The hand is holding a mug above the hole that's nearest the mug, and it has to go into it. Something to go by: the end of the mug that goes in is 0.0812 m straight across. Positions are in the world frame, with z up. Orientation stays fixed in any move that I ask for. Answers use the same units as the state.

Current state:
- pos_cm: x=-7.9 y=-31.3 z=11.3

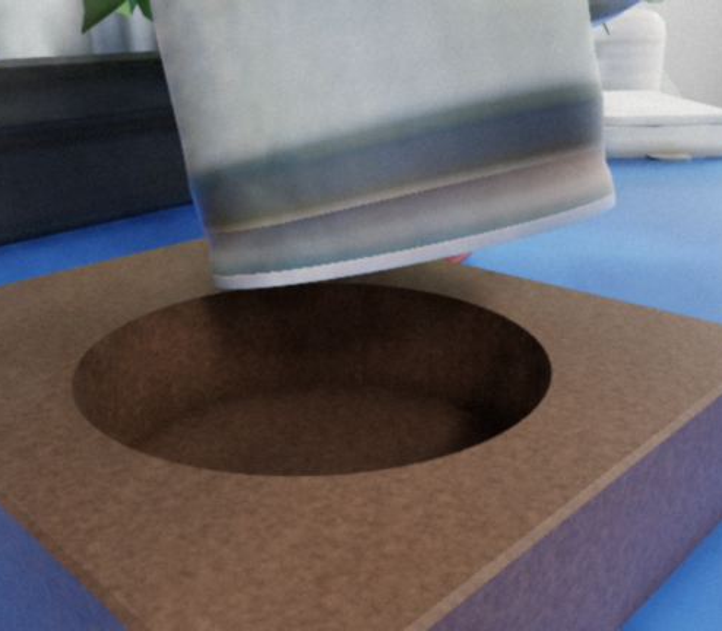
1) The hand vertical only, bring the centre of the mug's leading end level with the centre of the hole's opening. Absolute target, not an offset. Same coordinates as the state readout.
x=-7.9 y=-31.3 z=10.0
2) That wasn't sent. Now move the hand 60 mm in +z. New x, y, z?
x=-7.9 y=-31.3 z=17.3
